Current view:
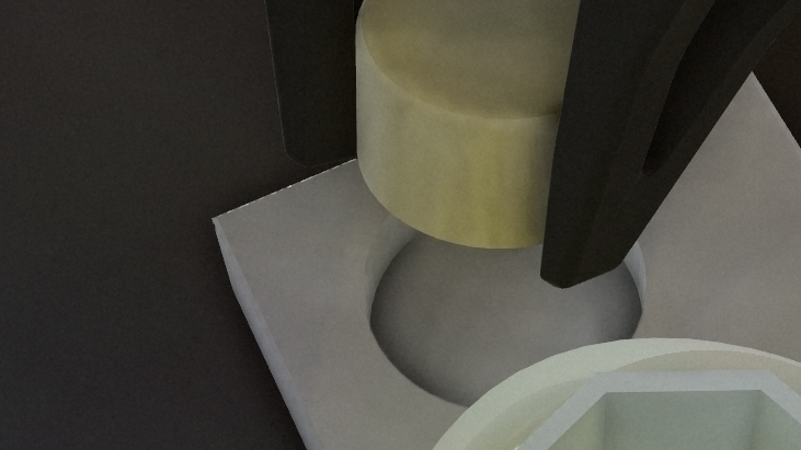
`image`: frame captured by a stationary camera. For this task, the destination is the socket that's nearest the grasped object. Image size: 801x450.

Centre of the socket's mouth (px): (504, 281)
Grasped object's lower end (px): (497, 145)
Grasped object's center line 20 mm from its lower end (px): (503, 22)
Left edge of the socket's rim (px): (362, 288)
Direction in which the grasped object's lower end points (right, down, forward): [-0.02, 0.68, 0.73]
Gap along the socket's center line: 36 mm
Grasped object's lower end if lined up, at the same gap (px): (497, 148)
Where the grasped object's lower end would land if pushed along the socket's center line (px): (504, 279)
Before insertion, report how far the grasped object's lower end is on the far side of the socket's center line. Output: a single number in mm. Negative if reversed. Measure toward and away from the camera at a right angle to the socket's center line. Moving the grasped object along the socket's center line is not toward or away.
0
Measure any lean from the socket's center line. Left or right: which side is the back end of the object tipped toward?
Right
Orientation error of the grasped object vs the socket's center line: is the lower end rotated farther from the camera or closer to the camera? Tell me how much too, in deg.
Closer, 15°
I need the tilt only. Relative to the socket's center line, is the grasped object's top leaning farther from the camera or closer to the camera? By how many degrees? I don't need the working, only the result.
Farther, 15°
